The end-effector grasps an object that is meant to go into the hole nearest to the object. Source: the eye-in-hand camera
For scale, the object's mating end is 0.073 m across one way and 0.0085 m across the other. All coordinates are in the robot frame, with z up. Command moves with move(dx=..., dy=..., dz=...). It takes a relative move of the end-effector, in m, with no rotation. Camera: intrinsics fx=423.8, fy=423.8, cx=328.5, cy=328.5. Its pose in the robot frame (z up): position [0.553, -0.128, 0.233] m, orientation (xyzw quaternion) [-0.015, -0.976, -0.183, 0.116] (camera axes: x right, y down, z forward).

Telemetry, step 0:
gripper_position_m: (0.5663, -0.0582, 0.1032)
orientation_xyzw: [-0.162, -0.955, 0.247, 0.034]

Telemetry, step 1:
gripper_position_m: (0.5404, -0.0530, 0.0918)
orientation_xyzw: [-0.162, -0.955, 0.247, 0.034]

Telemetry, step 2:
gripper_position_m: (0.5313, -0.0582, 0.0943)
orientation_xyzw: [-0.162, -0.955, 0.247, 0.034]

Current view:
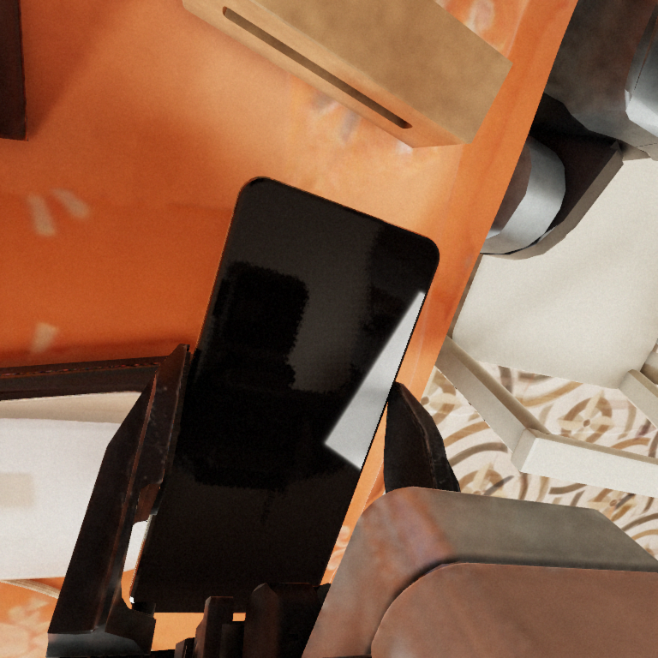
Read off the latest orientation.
[-0.162, -0.955, 0.247, 0.034]
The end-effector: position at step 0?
(0.5663, -0.0582, 0.1032)
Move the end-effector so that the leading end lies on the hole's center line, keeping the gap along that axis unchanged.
move(dx=0.0195, dy=-0.0094, dz=-0.0308)
